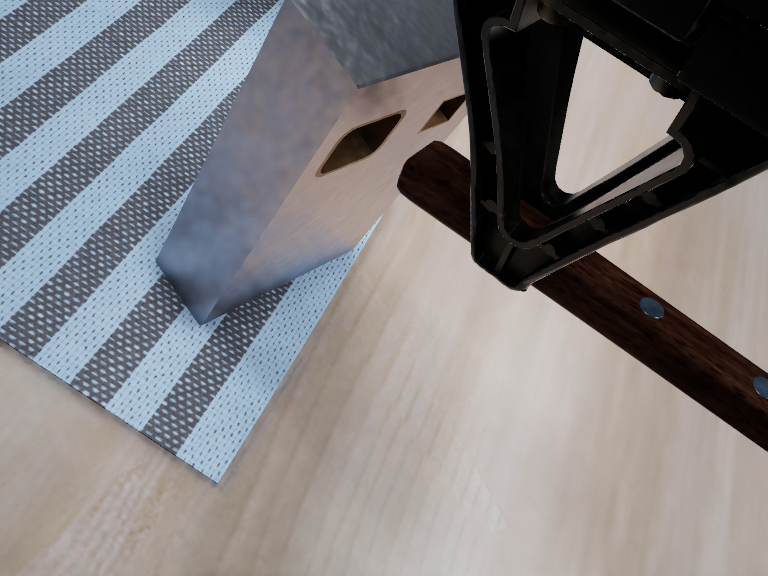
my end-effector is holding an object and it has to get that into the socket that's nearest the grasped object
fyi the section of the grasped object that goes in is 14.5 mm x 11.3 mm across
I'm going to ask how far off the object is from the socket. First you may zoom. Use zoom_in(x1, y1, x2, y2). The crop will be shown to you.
zoom_in(240, 30, 510, 300)
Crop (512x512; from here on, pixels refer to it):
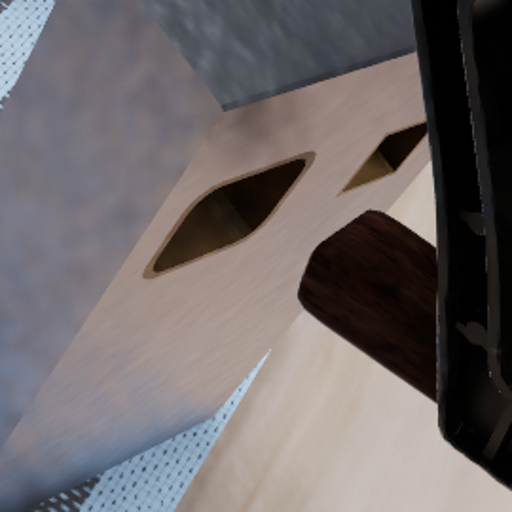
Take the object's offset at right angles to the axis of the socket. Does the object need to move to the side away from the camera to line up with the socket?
No
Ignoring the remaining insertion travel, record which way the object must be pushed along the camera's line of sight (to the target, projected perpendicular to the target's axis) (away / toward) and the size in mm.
Toward, 4.5 mm
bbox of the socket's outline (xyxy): [142, 152, 316, 279]
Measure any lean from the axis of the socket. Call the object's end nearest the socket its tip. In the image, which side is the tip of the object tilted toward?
Left
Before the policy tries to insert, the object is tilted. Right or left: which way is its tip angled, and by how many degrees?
Left, 17 degrees
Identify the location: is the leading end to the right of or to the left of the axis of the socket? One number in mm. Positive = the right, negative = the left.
7.2
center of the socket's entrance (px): x=229, y=215
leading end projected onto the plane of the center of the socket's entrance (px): x=282, y=188
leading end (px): x=330, y=250
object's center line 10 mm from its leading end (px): x=394, y=296
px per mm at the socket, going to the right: 8.2
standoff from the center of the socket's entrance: 10.1 mm
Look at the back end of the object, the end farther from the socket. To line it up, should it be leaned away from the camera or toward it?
Away
